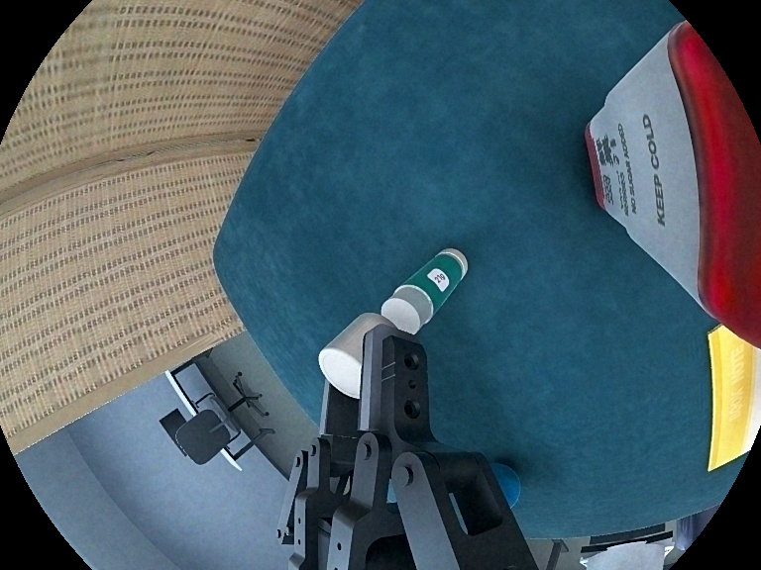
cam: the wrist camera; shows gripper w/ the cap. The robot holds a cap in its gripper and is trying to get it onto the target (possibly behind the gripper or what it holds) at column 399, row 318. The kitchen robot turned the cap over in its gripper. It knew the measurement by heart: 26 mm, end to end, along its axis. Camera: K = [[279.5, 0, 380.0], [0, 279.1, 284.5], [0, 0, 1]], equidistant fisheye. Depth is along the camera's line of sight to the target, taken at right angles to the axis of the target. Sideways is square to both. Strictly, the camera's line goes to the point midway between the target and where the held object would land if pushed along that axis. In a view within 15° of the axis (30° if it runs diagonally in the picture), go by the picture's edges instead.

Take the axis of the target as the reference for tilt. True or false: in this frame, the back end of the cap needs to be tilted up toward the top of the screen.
True
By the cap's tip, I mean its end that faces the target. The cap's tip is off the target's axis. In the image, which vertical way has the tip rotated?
Up
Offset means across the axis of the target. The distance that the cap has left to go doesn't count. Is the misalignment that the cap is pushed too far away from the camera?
No
